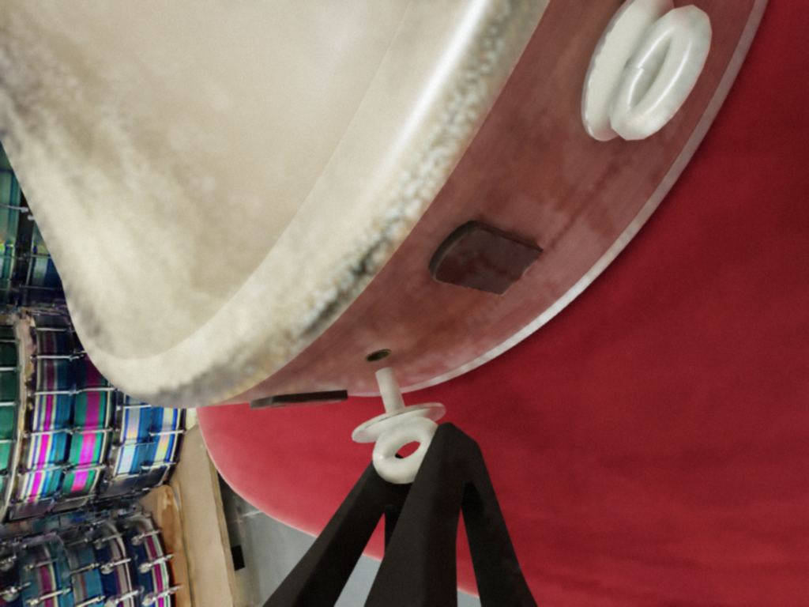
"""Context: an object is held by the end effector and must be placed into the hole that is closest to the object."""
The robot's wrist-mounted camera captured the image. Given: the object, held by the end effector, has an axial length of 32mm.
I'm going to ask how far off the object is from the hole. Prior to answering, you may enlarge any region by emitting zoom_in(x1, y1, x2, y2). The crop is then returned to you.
zoom_in(310, 330, 470, 490)
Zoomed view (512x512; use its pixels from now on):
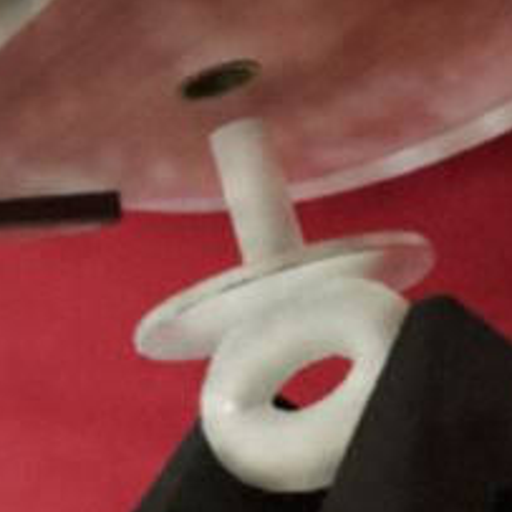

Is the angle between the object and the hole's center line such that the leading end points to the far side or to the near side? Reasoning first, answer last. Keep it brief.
If it were straight, the object would be seen about 75° from end-on
It's seen about 71° from end-on
Its back end leans 75 - 71 = 4° to the near side, so its leading end points to the far side
Answer: Far side

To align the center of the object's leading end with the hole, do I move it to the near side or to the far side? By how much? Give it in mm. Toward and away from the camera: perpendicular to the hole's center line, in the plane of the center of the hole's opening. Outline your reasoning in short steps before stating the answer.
Leading end at [238, 130], hole at [218, 84]
Gap along the axis ≈ 2.8 mm
Pushed straight in, it lands at [229, 103]
Its miss has a component of 21.6 px to the far side
Scale that way ≈ 3.23 px/mm
Offset = 21.6 / 3.23 = 6.7 mm
Answer: Near side, 6.7 mm

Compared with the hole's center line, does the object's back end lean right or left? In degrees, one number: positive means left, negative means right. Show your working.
Leading end at [238, 130]
30 mm back along its center line: [334, 462]
If it were straight, that would be at [345, 461]
The difference has a component of 10.9 px left
At about 12.0 px/mm, that's 10.9 / 12.0 = 0.9 mm
Its back end leans asin(0.9 / 30) = 2° that way, so its leading end points right
Answer: 2
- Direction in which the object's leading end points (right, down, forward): [-0.28, -0.85, 0.44]
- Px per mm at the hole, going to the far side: 3.4
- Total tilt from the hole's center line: 4 deg
